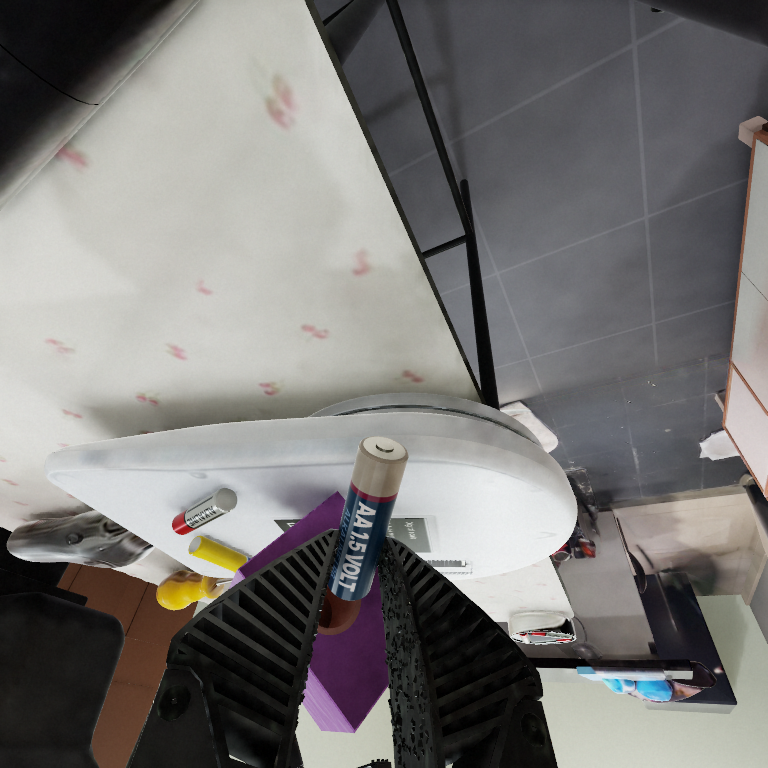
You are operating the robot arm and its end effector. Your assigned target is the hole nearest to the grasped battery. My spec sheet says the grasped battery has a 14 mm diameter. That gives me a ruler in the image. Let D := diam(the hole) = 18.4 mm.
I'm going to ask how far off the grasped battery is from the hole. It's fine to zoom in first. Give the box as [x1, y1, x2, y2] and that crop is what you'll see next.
[210, 350, 520, 660]
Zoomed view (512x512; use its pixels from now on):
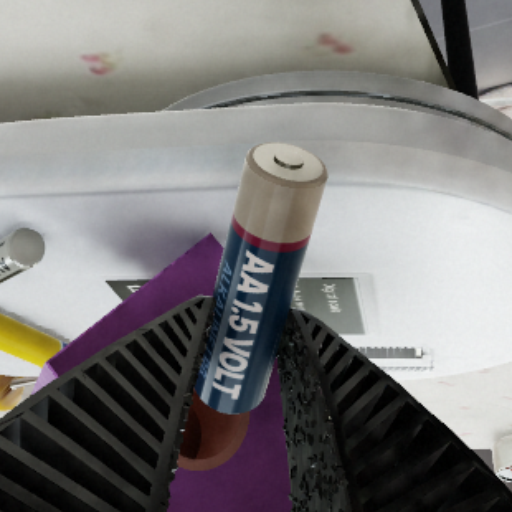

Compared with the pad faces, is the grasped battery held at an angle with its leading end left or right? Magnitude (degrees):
1° left

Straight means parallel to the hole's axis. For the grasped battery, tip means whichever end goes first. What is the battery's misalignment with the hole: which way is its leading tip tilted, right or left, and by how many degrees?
Right, 6 degrees

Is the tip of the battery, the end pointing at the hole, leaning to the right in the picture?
Yes

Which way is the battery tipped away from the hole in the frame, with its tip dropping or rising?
dropping

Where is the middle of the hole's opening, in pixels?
[200, 409]

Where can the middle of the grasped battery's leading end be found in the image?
[228, 385]

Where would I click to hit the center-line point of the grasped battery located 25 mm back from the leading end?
[257, 279]

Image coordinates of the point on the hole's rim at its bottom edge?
[196, 459]

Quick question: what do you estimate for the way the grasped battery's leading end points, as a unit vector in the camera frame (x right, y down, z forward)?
[-0.23, 0.92, 0.33]

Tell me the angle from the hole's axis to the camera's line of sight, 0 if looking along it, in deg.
19

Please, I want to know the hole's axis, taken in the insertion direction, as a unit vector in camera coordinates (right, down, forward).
[-0.38, 0.59, 0.71]

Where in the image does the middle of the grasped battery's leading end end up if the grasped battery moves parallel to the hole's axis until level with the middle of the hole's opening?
[199, 408]

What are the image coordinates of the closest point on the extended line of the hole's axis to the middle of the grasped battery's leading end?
[230, 386]

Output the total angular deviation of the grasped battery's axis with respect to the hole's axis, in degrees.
30
